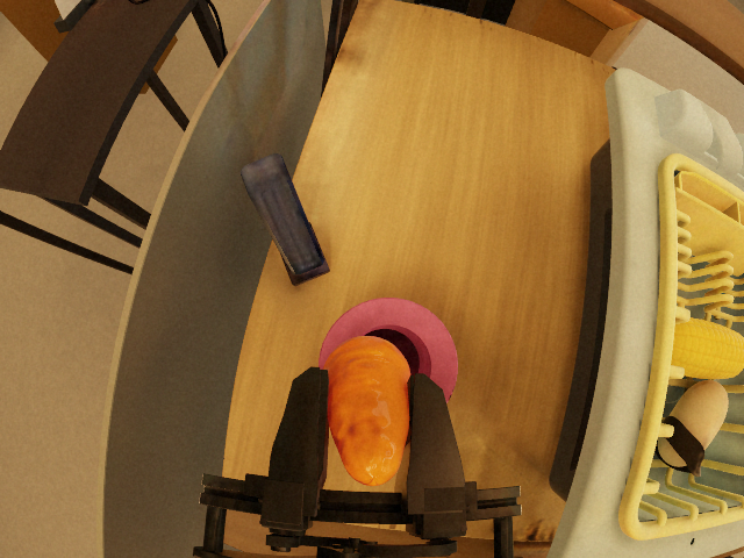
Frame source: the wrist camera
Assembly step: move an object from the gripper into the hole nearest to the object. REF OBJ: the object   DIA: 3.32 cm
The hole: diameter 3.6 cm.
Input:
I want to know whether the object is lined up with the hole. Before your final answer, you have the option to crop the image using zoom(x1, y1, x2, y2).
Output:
zoom(200, 240, 470, 510)
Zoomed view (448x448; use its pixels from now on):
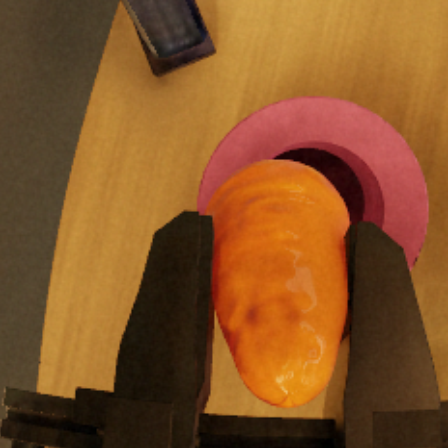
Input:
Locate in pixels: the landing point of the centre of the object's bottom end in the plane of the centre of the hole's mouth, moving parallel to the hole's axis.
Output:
(275, 215)
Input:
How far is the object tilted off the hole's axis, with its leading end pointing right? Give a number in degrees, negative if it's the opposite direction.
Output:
-2
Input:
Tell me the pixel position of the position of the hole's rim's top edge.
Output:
(313, 140)
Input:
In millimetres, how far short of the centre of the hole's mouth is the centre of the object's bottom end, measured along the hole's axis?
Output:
Hard to tell when looking along the axis: roughly 0 to 16 mm. A look from the side would settle it.
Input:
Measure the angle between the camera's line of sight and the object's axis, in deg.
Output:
29
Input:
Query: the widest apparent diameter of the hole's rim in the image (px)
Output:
142
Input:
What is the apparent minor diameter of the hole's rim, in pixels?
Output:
139
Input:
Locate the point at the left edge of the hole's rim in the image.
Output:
(242, 211)
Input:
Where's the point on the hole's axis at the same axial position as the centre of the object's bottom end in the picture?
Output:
(317, 214)
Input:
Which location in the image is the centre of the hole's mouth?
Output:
(314, 211)
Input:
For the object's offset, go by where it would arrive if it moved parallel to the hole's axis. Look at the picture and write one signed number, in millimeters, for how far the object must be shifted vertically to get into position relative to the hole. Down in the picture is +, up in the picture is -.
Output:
-0.9 mm
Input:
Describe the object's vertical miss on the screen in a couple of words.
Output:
Too far down
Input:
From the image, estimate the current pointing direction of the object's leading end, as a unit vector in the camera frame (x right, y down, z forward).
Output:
[-0.05, -0.25, 0.97]
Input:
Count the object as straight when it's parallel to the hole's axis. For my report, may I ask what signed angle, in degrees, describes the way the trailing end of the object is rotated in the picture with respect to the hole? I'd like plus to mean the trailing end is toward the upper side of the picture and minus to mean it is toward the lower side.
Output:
-25°
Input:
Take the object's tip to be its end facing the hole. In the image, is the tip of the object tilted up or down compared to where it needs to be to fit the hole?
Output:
up
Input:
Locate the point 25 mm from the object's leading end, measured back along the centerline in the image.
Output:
(279, 277)
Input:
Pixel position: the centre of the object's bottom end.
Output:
(275, 218)
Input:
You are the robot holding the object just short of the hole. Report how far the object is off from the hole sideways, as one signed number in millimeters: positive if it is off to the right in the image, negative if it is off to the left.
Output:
-9.8 mm
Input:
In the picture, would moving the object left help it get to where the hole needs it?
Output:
No
